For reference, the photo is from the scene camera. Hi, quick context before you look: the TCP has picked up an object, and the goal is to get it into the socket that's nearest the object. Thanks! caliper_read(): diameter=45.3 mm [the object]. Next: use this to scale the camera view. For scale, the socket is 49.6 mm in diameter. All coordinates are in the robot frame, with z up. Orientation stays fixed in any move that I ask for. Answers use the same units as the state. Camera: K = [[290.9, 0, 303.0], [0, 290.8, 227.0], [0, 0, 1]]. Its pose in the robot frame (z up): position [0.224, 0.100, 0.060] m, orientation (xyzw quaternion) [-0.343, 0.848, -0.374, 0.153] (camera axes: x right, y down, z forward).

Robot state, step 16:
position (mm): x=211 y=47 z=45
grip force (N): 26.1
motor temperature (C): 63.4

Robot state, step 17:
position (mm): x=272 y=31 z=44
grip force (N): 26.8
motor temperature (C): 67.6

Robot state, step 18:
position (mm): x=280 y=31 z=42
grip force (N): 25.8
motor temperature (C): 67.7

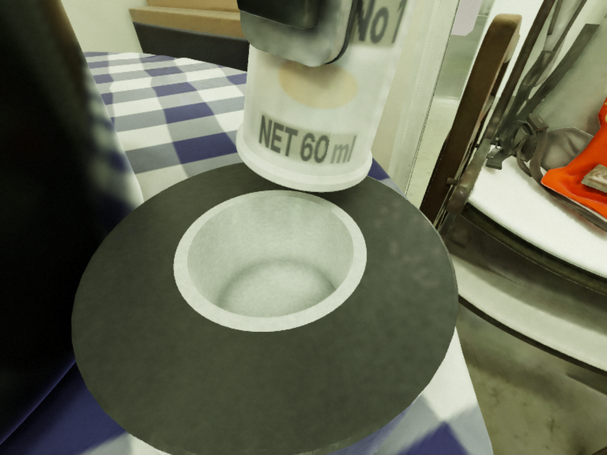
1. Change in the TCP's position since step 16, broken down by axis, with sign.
x=69 y=-16 z=-3
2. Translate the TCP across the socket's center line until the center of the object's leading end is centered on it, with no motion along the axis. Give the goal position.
x=267 y=58 z=42
